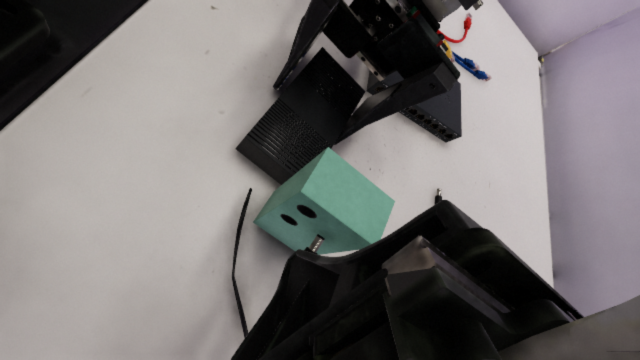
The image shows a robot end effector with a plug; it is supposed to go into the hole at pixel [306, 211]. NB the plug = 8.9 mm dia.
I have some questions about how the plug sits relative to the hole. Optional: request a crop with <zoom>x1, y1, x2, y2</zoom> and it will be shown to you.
<zoom>270, 170, 370, 270</zoom>
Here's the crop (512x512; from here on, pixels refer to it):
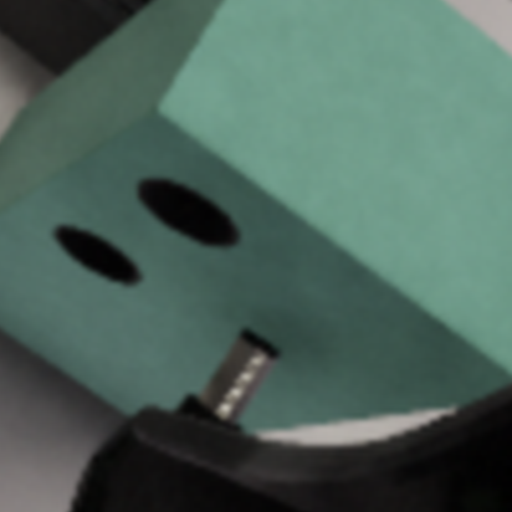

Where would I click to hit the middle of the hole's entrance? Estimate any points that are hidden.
(187, 213)

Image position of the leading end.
(263, 340)

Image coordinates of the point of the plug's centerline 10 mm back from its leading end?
(217, 410)

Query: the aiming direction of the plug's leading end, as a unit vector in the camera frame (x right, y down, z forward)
[0.55, -0.82, 0.12]

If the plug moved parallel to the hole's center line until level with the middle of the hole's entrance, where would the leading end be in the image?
(274, 318)

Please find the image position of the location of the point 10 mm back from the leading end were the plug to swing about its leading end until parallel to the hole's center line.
(225, 412)

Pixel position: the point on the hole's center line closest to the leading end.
(174, 236)

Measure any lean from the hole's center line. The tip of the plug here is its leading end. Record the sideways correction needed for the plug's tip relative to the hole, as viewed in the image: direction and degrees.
Left, 5°

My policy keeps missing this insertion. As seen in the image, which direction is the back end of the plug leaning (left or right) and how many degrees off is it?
Left, 5 degrees

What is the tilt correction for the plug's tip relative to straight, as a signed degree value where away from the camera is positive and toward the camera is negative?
+23°

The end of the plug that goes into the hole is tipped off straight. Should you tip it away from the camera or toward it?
away

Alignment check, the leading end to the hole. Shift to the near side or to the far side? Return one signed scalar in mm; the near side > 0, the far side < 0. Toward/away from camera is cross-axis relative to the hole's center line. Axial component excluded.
+15.7

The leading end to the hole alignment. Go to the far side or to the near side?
near side

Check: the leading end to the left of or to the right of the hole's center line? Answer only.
right

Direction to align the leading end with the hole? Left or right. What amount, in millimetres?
14.8 mm left

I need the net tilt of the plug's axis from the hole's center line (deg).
23
